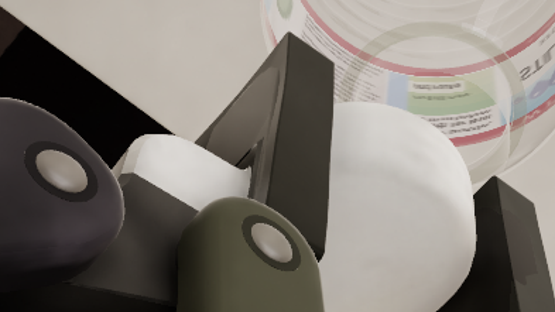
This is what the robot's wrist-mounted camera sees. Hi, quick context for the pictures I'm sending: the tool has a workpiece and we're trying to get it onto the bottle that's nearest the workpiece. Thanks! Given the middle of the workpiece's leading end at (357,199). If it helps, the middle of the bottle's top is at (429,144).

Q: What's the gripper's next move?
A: Swing the workpiece's back end 5.2 degrees left and 2.1 degrees closer to the camera, pivoting on its leading end. Move the workpiece 8.5 mm right and 1.7 mm farther from the camera. Then push it straight on.
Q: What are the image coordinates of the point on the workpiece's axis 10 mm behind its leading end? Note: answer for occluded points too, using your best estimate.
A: (357,247)
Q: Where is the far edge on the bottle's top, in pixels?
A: (420,212)
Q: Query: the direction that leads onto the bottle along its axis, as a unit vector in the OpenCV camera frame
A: [0.09, -0.52, 0.85]
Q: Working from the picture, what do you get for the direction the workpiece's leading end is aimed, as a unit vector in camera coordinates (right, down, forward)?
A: [0.01, -0.56, 0.83]
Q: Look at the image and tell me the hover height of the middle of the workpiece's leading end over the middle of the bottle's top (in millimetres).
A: 19.4 mm
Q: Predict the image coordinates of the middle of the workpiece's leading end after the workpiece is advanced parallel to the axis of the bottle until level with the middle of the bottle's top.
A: (369,126)
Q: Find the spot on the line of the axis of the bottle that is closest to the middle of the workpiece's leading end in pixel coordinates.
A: (423,219)
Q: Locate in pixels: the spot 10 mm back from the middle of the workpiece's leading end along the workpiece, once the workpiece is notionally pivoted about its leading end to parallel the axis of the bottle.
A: (349,244)
